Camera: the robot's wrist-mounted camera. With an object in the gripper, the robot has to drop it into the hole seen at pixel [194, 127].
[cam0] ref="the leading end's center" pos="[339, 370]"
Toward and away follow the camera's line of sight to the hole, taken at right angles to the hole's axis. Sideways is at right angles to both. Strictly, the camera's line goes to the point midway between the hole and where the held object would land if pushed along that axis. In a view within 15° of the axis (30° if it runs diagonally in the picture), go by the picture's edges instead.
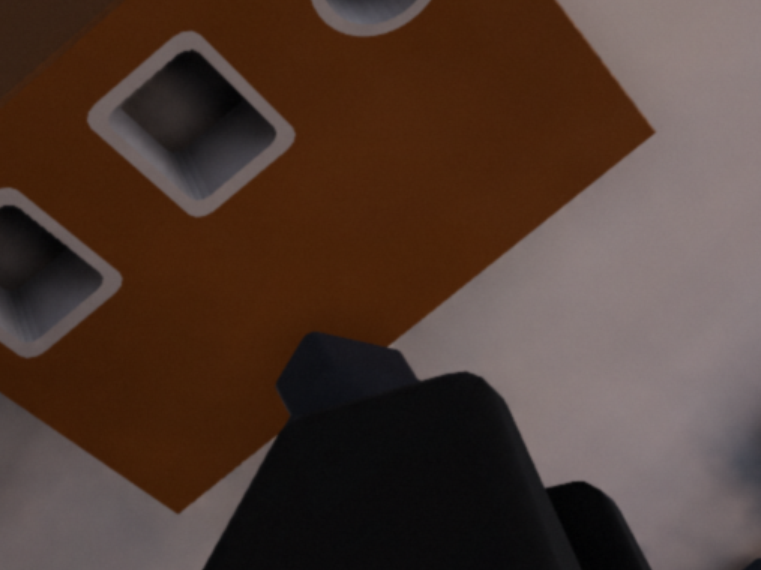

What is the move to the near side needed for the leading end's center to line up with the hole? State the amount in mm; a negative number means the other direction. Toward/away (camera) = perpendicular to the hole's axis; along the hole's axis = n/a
10
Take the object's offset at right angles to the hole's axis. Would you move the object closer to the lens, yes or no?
Yes
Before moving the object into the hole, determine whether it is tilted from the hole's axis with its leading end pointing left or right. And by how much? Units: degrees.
2° left
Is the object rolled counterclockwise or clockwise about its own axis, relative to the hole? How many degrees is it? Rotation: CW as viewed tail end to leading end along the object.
24° counterclockwise
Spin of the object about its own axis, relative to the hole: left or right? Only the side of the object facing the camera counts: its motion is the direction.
Left
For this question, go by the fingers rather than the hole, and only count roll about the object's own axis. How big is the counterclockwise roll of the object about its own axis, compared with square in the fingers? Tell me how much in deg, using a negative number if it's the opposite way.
24
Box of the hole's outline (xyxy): [101, 44, 282, 205]
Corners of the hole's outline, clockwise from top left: [101, 119], [189, 44], [282, 135], [198, 205]
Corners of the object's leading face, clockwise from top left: [307, 329], [405, 351], [368, 409], [271, 390]
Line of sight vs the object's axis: 46°
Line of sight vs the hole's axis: 36°
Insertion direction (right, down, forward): [-0.33, -0.59, 0.74]
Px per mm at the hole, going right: 13.3
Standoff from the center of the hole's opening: 20 mm
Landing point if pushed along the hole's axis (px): [253, 208]
